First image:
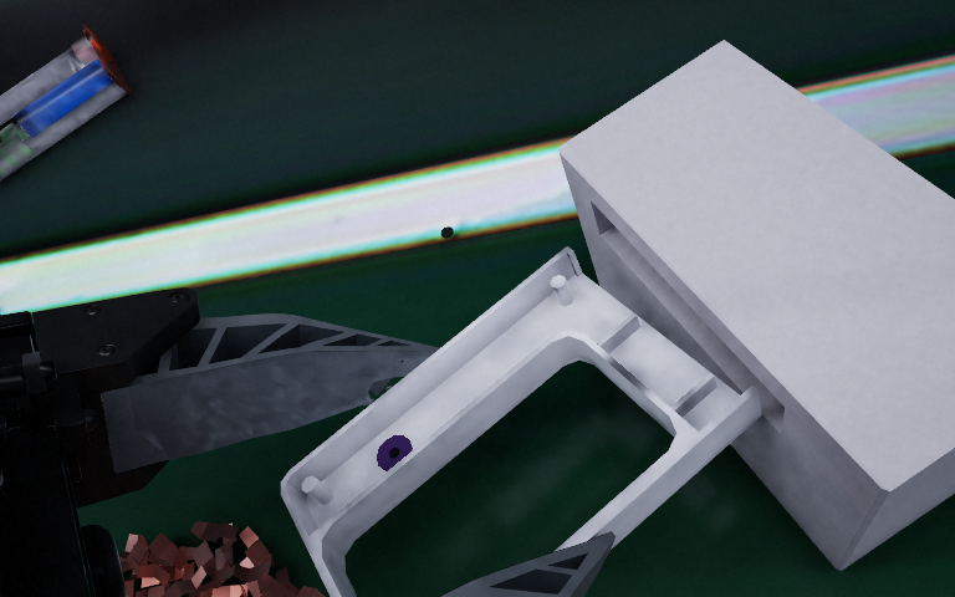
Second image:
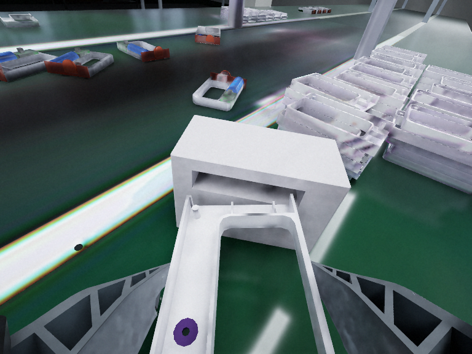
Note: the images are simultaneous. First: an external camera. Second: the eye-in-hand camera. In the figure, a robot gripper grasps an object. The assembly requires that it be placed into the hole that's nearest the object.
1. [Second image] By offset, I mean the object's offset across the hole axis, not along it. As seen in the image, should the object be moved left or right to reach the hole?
Right
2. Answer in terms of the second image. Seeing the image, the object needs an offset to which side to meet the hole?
The right
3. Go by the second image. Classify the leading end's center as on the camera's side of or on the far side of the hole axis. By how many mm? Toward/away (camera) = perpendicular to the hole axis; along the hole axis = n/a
5.2 mm to the far side
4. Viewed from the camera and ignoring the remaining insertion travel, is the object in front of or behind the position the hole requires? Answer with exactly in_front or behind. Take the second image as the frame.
behind
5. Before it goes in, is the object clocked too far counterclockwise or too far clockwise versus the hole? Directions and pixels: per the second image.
counterclockwise
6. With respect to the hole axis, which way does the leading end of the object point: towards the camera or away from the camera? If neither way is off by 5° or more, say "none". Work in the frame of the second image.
none
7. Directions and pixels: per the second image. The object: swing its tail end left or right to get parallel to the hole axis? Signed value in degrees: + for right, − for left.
-8
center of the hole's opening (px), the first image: (677, 307)
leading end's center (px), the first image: (654, 321)
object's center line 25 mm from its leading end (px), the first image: (575, 388)
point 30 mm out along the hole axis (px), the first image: (570, 379)
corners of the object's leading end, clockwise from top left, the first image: (567, 245), (758, 389), (761, 414), (577, 271)
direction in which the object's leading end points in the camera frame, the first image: [0.77, -0.62, 0.13]
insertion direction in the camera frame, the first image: [0.84, -0.55, 0.03]
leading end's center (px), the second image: (239, 200)
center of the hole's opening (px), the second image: (246, 189)
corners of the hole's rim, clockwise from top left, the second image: (191, 170), (305, 191), (297, 208), (192, 188)
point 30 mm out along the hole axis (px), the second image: (240, 229)
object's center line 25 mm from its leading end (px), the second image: (240, 234)
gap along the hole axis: 5.0 mm
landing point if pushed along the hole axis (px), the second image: (240, 194)
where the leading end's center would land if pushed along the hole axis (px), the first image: (671, 310)
